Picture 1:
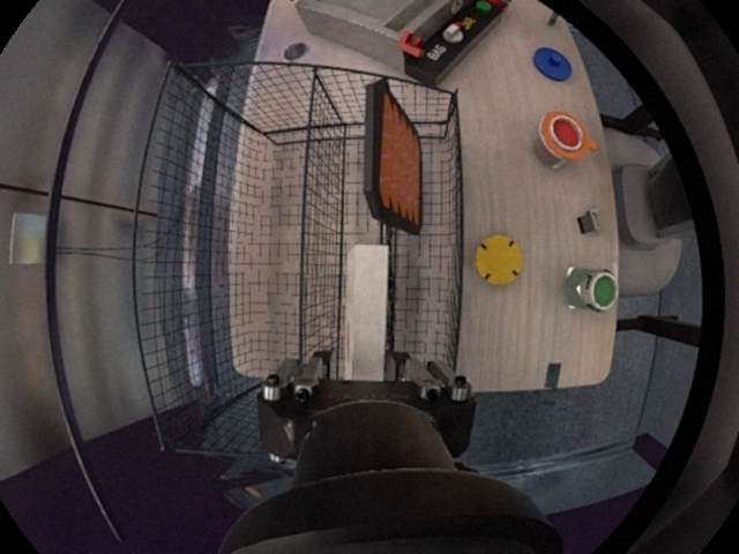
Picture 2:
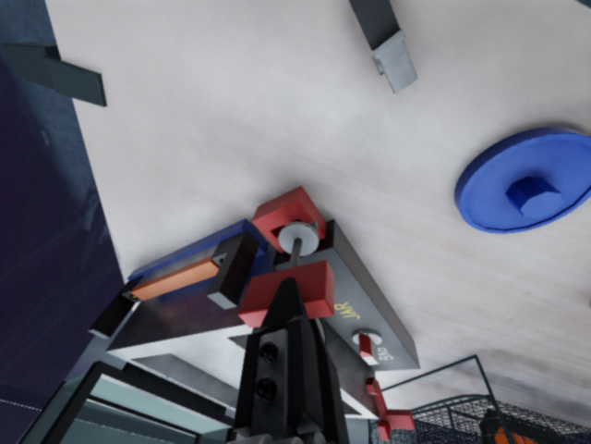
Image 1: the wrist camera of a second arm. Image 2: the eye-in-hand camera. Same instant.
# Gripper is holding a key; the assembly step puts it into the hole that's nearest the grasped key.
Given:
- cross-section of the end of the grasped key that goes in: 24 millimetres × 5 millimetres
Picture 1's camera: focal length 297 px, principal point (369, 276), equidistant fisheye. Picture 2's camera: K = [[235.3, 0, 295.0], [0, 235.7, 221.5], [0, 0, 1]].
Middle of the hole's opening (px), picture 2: (287, 228)
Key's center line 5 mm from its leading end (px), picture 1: (503, 1)
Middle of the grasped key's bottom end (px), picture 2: (301, 227)
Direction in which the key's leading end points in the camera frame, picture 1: [0.06, 0.01, 1.00]
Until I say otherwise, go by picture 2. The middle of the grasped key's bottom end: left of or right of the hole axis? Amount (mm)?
Right, 9.3 mm
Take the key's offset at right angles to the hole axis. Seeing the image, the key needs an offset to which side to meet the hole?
The left
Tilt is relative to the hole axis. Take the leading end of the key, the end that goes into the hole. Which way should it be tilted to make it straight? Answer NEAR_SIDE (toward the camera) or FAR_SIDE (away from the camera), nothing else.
NEAR_SIDE
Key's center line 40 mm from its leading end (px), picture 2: (292, 270)
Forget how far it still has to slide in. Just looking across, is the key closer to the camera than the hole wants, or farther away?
closer
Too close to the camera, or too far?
Too close.
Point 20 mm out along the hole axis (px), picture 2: (282, 248)
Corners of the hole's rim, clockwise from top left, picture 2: (269, 230), (299, 218), (305, 226), (275, 237)
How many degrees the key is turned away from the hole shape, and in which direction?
7° clockwise
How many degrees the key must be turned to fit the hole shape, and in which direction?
7° counterclockwise
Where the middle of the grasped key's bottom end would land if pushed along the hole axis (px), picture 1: (501, 6)
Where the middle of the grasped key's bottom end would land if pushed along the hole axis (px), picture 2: (302, 219)
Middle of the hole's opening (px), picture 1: (493, 3)
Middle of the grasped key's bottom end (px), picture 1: (502, 3)
